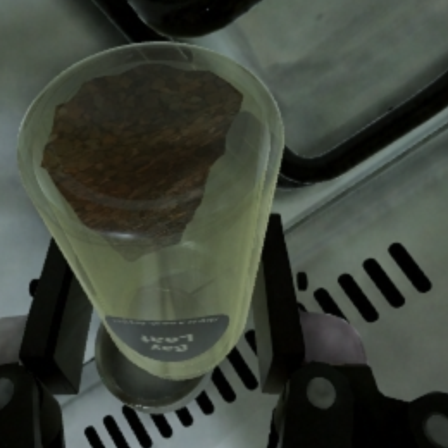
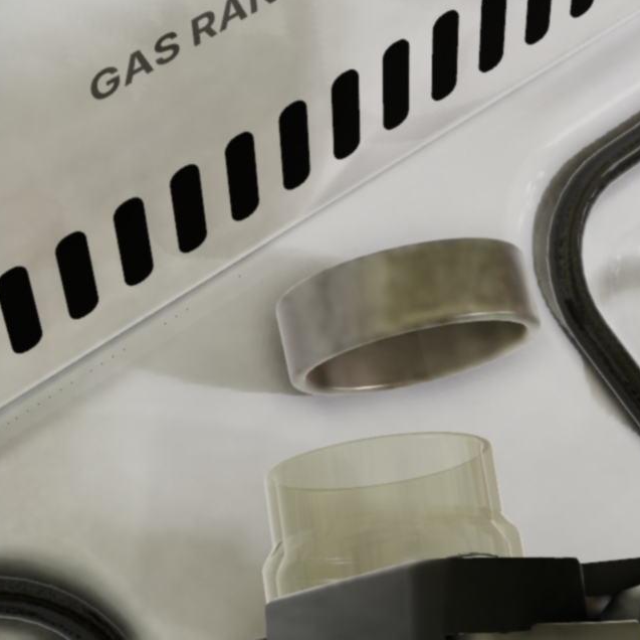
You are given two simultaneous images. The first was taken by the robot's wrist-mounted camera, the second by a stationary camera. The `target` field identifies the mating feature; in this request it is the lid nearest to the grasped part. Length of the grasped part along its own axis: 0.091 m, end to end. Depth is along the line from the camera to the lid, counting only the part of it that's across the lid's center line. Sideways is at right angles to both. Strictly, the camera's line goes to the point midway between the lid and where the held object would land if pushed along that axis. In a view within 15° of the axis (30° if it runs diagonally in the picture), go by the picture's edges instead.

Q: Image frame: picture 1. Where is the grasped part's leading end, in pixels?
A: (179, 318)
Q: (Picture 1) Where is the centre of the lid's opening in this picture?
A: (153, 340)
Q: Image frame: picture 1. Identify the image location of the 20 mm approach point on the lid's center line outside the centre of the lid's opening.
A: (141, 322)
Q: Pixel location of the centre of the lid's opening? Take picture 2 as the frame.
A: (416, 358)
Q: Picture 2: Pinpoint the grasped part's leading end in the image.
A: (377, 462)
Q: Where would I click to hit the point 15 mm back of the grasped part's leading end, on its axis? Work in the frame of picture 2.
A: (391, 551)
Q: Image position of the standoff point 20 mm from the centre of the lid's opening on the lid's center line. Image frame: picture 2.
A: (443, 472)
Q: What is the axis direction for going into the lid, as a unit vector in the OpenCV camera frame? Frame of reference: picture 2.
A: [-0.21, -0.94, 0.25]
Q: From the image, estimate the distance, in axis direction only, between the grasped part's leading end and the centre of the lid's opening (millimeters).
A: 17.0 mm
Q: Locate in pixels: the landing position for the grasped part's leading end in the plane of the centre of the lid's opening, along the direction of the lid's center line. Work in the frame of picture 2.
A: (355, 364)
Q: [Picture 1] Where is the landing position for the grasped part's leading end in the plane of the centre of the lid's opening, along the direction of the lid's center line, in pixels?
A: (185, 333)
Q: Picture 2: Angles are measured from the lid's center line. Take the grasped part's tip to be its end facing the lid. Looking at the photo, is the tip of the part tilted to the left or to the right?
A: To the right.
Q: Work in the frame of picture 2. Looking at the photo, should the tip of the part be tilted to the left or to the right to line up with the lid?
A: To the left.
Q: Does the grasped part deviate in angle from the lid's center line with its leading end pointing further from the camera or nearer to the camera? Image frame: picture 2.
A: further
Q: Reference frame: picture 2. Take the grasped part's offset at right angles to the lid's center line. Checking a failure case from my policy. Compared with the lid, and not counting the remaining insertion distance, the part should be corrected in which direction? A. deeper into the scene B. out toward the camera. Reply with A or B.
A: A
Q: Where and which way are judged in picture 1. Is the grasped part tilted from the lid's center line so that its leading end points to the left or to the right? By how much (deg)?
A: left, 4°
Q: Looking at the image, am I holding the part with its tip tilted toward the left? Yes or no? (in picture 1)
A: Yes
